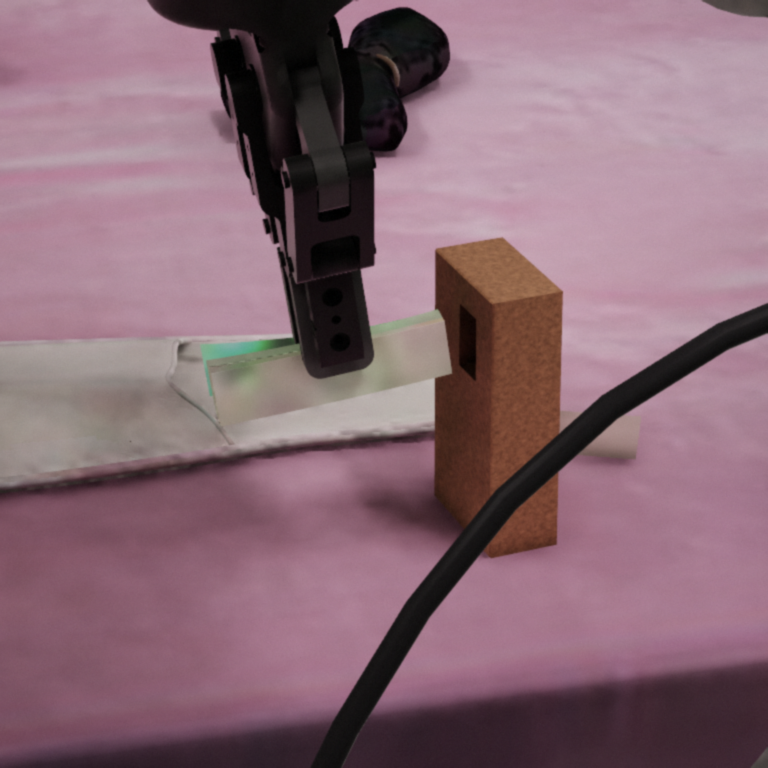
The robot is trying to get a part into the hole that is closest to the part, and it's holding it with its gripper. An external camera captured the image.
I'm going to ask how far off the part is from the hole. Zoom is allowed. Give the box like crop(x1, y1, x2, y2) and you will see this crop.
crop(200, 190, 520, 510)
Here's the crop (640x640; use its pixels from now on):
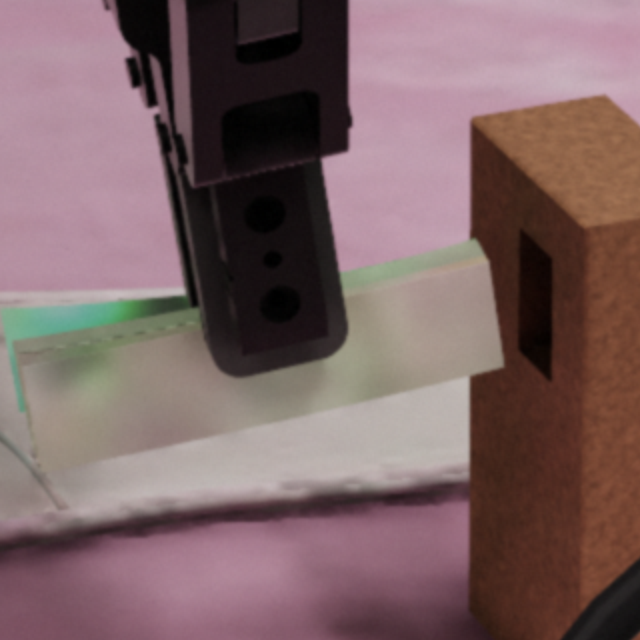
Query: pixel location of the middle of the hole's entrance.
(535,304)
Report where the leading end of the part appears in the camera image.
(490,302)
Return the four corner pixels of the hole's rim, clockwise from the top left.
(519,226), (552,258), (551,383), (518,349)
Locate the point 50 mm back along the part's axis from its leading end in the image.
(186,369)
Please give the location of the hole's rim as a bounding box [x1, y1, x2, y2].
[518, 226, 552, 383]
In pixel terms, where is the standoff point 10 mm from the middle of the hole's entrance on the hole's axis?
(478,315)
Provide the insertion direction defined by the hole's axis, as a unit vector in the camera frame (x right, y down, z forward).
[0.93, -0.17, 0.34]
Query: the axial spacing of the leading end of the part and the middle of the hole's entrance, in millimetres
7.3 mm
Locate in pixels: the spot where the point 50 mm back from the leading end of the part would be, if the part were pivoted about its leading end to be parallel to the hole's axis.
(198,355)
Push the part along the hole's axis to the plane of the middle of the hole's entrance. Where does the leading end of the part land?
(532,294)
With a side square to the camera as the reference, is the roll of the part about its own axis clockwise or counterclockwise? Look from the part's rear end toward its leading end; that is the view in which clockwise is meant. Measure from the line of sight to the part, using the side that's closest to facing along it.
Clockwise
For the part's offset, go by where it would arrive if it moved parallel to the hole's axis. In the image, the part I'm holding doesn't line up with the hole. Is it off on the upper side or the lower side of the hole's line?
upper
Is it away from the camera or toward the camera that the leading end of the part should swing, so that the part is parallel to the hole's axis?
Away
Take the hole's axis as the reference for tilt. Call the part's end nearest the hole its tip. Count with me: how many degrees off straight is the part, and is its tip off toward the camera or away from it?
13 degrees, toward the camera.
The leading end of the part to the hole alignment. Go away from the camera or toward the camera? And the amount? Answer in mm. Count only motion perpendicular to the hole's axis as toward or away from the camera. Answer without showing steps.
Toward, 0.7 mm
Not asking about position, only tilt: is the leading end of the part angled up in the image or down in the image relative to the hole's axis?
Up
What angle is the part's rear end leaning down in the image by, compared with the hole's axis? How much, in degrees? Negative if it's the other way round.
+2
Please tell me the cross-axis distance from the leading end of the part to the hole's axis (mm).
1.8 mm
